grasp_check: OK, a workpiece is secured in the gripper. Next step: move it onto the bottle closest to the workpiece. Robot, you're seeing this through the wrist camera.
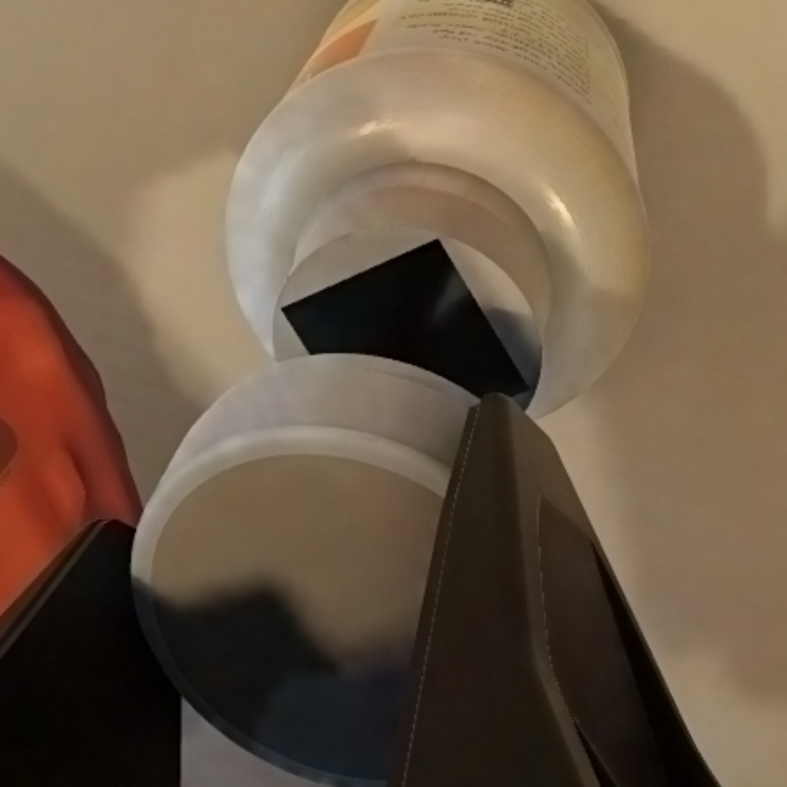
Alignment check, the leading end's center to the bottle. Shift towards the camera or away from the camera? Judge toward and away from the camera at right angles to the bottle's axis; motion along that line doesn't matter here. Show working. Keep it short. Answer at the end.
Leading end at (363, 524), bottle at (402, 348)
Gap along the axis ≈ 24.1 mm
Pushed straight on, it lands at (395, 393)
Its miss has a component of 45.4 px away from the camera
Scale that way ≈ 7.34 px/mm
Offset = 45.4 / 7.34 = 6.2 mm
Final answer: Towards
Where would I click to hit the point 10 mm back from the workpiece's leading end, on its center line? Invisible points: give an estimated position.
(345, 591)
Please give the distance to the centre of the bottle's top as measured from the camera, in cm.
14.1 cm
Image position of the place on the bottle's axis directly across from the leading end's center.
(371, 473)
